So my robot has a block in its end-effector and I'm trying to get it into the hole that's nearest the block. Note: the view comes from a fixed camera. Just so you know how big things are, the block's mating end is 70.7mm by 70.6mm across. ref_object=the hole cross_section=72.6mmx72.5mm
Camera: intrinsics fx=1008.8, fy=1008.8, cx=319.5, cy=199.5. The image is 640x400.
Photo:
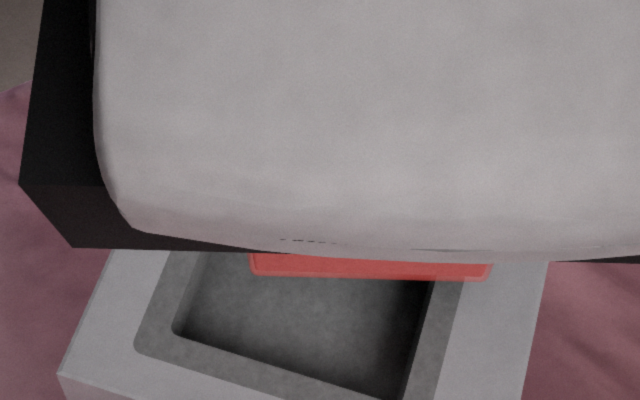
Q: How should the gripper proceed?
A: Tilt the block's rear end 5 degrees right and 4 degrees away from the camera, pivoting on its leading end. Roll it 14 degrees clockwise, as seen from its rear end. Shift the block 8.6 mm left and 25.0 mm towards the camera. Then guide it straight in.
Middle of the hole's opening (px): [319, 263]
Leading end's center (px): [371, 174]
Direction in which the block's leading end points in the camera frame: [0.01, 0.44, 0.90]
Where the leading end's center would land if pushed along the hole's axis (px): [363, 202]
